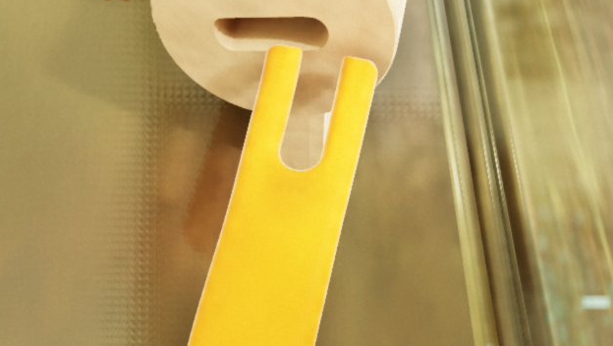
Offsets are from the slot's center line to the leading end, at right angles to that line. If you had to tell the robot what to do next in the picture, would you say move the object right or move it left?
I'd say move it left.
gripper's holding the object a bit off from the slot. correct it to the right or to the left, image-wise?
to the left
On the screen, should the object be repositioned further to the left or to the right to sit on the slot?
It should be repositioned further to the left.
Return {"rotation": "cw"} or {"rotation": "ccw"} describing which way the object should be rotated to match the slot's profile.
{"rotation": "ccw"}
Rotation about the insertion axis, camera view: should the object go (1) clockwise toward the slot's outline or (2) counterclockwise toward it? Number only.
2
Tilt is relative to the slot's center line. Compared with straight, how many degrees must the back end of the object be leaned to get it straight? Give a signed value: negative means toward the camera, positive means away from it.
-7°
